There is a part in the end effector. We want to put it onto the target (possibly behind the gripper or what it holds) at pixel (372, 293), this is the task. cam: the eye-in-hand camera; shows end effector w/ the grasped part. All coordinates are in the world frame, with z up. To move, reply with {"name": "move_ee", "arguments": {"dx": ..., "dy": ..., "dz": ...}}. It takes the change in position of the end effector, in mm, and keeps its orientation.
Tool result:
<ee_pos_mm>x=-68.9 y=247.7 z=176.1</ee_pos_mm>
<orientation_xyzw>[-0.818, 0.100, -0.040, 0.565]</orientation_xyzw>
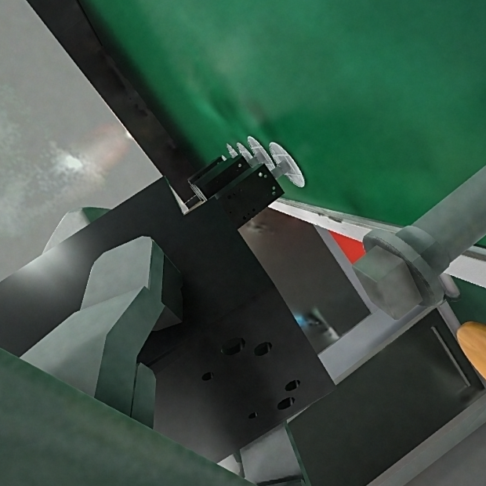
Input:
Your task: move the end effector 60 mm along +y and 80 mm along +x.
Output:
{"name": "move_ee", "arguments": {"dx": 80.0, "dy": 60.0, "dz": 0.0}}
